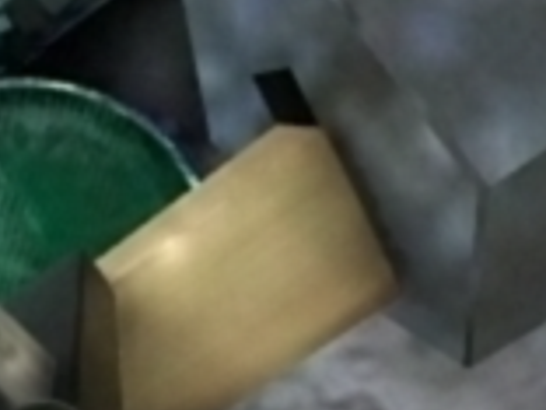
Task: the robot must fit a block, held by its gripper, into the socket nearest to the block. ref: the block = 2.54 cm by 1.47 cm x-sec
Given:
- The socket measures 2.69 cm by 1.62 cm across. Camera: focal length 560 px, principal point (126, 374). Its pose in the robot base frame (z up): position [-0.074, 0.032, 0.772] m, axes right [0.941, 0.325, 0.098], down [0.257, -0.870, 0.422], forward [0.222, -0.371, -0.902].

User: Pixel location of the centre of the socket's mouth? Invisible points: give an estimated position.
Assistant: (312, 158)

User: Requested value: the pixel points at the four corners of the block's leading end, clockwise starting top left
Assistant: (279, 122), (325, 125), (407, 294), (354, 265)

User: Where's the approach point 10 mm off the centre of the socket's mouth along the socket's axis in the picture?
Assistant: (253, 200)

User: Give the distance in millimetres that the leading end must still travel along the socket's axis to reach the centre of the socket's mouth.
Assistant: 2 mm

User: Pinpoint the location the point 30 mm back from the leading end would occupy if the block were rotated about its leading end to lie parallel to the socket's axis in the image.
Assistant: (159, 331)

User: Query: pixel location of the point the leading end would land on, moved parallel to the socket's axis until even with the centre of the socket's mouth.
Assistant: (353, 198)

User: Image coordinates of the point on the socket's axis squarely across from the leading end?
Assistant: (301, 166)

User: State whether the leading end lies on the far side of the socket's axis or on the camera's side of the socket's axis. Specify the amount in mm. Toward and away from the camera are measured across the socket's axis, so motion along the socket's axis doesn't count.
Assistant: camera's side, 6 mm

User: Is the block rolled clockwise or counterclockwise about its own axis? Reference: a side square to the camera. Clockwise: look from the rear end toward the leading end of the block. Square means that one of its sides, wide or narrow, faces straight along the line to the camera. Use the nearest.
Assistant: clockwise

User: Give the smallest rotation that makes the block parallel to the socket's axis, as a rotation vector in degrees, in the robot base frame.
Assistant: [0, 0, -1]

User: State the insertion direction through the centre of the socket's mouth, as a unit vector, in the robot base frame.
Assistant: [0.59, 0.81, 0.00]
